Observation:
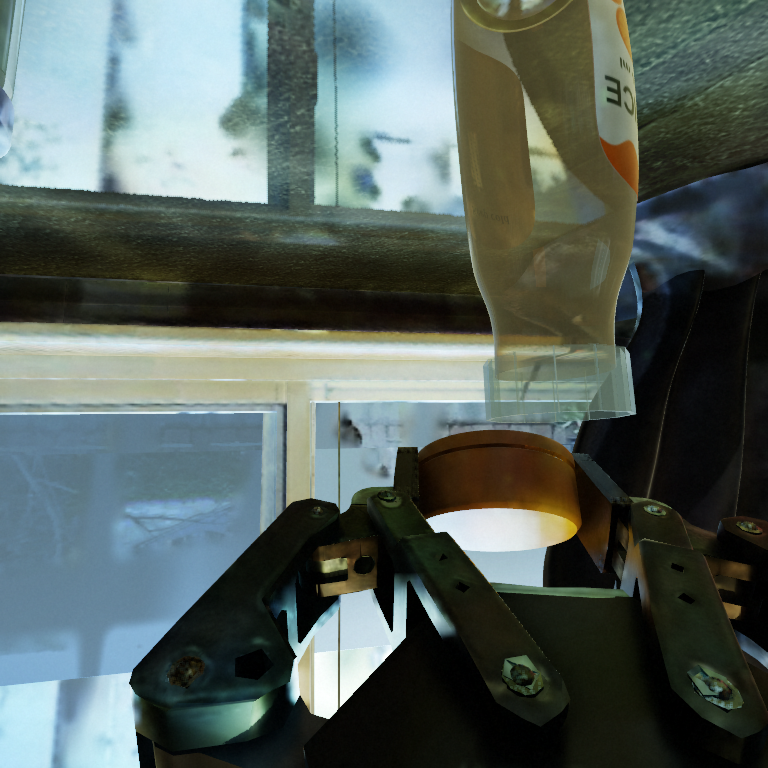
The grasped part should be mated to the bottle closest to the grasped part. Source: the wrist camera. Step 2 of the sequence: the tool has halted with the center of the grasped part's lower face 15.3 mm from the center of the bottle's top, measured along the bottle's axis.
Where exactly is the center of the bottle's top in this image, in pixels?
[557, 417]
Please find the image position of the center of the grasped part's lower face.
[490, 464]
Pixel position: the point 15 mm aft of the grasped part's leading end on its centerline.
[493, 506]
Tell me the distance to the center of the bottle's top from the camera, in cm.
16.8 cm
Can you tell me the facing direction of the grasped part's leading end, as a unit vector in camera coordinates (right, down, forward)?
[0.06, -0.83, 0.55]
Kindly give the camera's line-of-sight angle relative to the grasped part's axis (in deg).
66.1°
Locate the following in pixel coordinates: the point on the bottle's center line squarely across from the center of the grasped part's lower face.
[561, 462]
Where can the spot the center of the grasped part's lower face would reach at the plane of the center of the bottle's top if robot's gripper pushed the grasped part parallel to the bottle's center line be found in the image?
[487, 420]
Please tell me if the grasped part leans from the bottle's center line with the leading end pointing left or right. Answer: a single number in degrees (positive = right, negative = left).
-2.3
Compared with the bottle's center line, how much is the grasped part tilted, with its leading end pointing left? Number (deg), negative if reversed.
2.3
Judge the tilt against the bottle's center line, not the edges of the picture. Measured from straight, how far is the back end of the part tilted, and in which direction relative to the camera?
25.1°, toward the camera
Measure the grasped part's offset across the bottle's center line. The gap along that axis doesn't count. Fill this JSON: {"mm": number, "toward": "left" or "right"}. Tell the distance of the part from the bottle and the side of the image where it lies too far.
{"mm": 23.3, "toward": "left"}
